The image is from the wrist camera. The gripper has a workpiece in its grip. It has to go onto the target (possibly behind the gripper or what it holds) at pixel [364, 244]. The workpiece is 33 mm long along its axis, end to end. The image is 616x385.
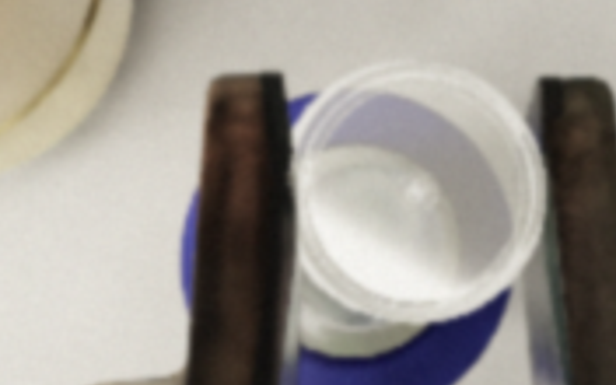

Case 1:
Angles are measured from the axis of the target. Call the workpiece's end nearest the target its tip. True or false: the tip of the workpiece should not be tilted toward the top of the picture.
True
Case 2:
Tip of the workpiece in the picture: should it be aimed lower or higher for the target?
lower
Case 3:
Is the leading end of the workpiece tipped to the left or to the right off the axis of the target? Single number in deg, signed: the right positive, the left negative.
3
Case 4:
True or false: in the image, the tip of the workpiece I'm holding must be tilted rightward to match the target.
False
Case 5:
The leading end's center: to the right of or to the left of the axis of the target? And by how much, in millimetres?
4.3 mm right
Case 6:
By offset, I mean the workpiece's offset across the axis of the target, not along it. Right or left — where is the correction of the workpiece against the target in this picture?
Left
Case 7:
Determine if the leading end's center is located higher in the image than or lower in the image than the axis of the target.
Higher
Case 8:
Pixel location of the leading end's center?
(406, 188)
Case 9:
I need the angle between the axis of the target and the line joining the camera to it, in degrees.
3
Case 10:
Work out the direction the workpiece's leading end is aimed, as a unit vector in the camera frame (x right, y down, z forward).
[-0.01, 0.14, 0.99]
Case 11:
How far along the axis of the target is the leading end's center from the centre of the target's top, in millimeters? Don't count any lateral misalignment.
Hard to tell when looking along the axis: roughly 0 to 13 mm. A look from the side would settle it.
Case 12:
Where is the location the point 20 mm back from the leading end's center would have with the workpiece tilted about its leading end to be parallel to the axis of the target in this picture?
(423, 173)
